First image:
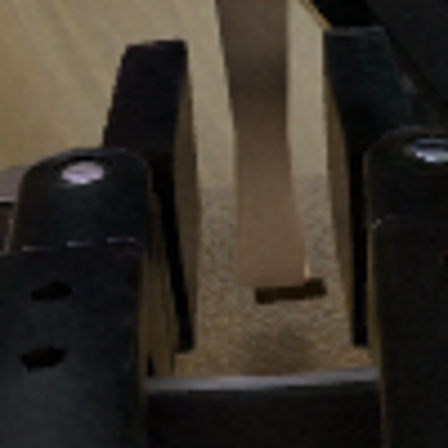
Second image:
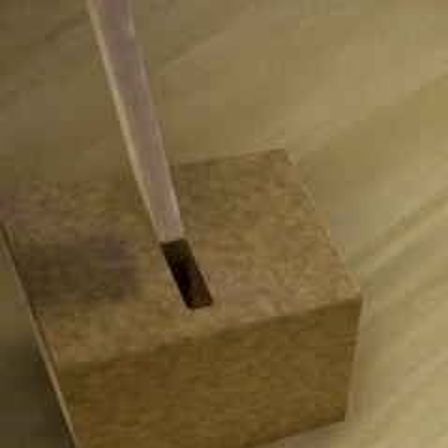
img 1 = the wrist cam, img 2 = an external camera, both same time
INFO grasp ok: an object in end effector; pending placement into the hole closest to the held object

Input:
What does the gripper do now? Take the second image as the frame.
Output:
Tilt the object's top 5 degrees to the right, pivoting on its lower end. Move the object 2.3 mm to the right and 2.4 mm toward the viewer. Then slide it straight in.
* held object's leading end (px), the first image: (272, 280)
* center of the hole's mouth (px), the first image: (289, 291)
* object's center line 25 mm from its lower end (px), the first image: (268, 226)
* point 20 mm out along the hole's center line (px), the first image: (287, 241)
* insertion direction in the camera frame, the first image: [0.09, 0.44, 0.90]
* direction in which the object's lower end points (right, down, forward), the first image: [0.08, 0.36, 0.93]
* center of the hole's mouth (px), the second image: (186, 273)
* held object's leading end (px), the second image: (162, 216)
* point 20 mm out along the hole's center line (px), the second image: (176, 170)
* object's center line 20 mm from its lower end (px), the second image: (131, 100)
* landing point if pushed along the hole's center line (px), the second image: (167, 260)
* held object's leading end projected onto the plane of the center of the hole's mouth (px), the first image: (273, 301)
